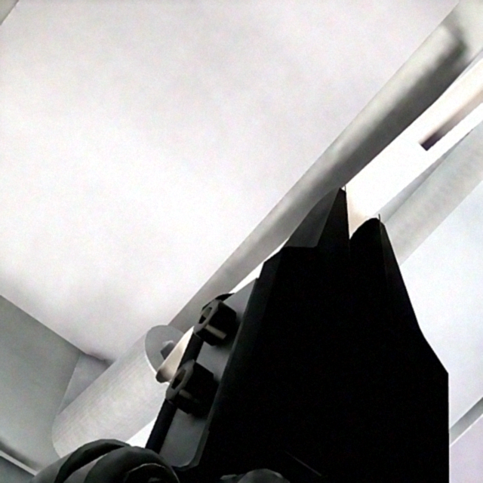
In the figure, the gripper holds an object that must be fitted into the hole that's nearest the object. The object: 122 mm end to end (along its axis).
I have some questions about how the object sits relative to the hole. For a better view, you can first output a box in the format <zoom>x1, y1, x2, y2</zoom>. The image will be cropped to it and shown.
<zoom>90, 320, 250, 480</zoom>
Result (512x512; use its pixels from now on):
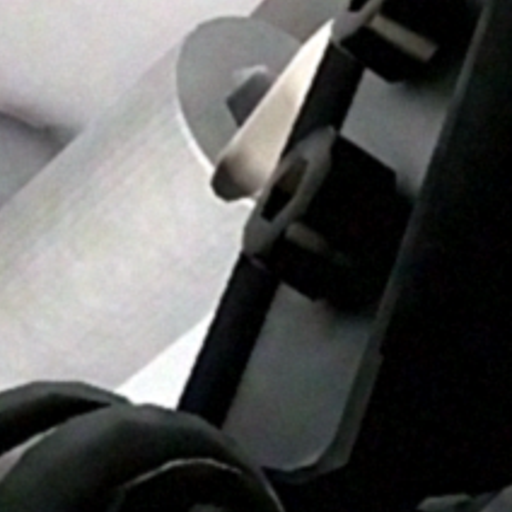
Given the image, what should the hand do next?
Move the object 0.20 cm toward the top of the picture and 1.17 cm away from the viewer. Then slide it straight in.
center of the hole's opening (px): [272, 113]
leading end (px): [224, 186]
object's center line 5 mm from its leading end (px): [262, 153]
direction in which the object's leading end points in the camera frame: [-0.64, 0.63, 0.44]
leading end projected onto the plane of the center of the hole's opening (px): [214, 196]
